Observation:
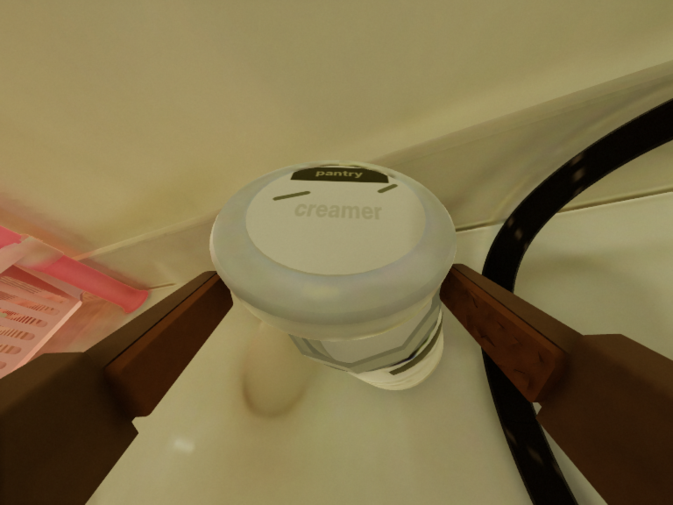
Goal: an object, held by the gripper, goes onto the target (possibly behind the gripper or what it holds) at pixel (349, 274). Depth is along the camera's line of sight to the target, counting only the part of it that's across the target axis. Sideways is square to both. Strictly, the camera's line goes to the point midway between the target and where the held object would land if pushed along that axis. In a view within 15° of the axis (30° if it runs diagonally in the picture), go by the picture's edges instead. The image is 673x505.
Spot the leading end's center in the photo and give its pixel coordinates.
(335, 238)
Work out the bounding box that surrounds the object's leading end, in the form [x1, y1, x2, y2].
[228, 186, 441, 342]
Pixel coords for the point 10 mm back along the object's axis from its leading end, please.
(334, 220)
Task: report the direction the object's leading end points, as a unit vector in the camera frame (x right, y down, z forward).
[0.01, 0.67, 0.75]
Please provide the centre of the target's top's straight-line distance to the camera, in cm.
10.0 cm
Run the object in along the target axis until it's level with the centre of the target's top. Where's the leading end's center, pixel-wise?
(349, 265)
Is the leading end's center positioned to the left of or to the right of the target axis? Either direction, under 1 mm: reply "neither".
right
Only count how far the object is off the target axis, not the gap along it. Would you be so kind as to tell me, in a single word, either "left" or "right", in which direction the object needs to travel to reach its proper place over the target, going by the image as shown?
left
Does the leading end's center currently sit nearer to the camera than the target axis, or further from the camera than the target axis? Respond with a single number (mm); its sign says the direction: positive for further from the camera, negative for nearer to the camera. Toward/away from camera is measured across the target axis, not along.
5
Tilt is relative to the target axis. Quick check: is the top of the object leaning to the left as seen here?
No.
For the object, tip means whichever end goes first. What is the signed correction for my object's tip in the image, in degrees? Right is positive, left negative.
19°
